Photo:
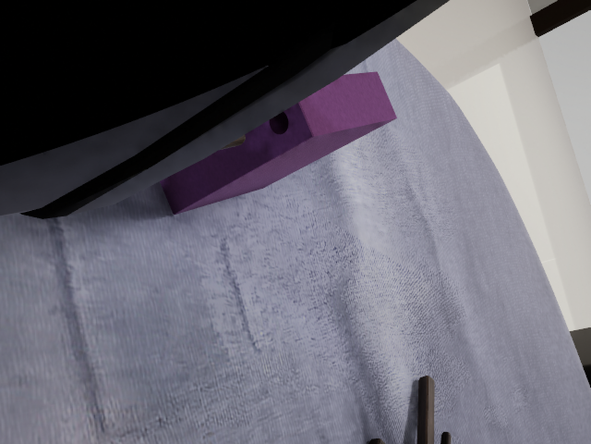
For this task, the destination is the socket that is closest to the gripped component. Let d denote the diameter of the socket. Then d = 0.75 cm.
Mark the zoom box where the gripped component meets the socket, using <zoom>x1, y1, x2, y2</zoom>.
<zoom>220, 80, 320, 180</zoom>
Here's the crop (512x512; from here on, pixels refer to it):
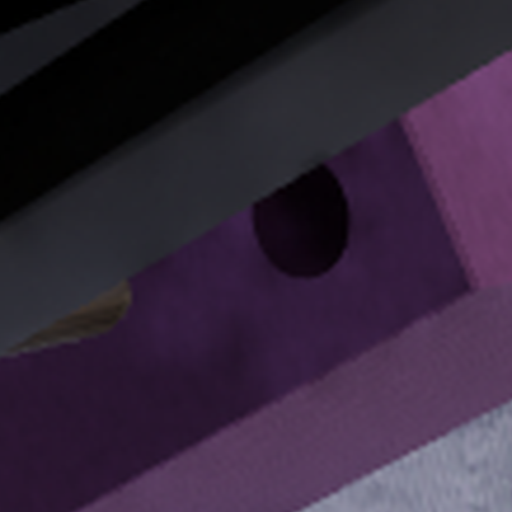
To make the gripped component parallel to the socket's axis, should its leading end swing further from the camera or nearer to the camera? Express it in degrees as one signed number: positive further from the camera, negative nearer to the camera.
6
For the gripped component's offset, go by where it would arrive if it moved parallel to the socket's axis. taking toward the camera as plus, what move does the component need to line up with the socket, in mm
+6.0 mm
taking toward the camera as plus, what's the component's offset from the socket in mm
-6.0 mm
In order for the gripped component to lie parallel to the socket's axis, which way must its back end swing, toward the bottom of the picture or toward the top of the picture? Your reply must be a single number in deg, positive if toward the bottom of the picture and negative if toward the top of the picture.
-1
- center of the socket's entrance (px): (299, 216)
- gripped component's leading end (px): (112, 291)
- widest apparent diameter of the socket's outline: 127 px
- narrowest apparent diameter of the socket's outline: 97 px
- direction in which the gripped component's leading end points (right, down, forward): [0.68, -0.25, 0.69]
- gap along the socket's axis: 0.0111 m
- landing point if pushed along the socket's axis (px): (232, 268)
